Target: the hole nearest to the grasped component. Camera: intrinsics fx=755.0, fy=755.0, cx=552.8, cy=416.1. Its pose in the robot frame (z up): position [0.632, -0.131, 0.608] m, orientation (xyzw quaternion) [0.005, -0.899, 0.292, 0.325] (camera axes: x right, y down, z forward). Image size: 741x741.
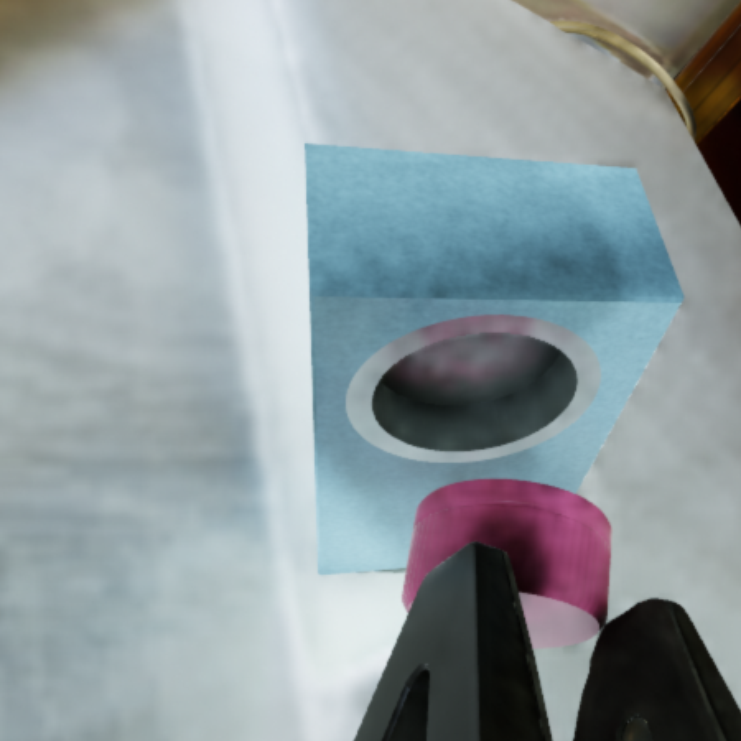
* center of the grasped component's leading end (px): (514, 522)
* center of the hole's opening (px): (477, 398)
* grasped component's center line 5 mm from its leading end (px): (511, 551)
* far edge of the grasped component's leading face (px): (519, 558)
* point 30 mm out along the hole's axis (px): (508, 582)
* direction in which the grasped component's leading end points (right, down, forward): [0.07, -0.85, 0.53]
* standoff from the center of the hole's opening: 15.4 mm
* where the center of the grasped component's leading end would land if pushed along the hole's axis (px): (499, 440)
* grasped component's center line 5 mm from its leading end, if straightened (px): (519, 551)
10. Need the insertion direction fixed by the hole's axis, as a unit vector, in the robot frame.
[0.01, -1.00, 0.00]
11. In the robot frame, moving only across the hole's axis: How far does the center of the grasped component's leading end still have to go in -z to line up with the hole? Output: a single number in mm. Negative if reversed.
-9.3
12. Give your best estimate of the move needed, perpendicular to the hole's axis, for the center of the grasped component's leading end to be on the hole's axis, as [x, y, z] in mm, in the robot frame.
[10.2, 0.1, 9.3]
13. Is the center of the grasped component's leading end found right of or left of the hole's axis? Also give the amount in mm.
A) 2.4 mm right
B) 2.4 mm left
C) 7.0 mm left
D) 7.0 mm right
A
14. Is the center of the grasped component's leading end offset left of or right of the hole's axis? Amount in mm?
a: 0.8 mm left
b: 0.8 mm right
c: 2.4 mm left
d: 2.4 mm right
d
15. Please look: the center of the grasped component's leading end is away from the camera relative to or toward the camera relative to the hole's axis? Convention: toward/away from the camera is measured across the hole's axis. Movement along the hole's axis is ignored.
away
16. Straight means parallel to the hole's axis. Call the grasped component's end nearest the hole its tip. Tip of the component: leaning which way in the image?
Right
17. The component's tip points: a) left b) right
b
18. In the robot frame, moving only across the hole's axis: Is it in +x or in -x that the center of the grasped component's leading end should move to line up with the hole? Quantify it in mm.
+x, 10.2 mm
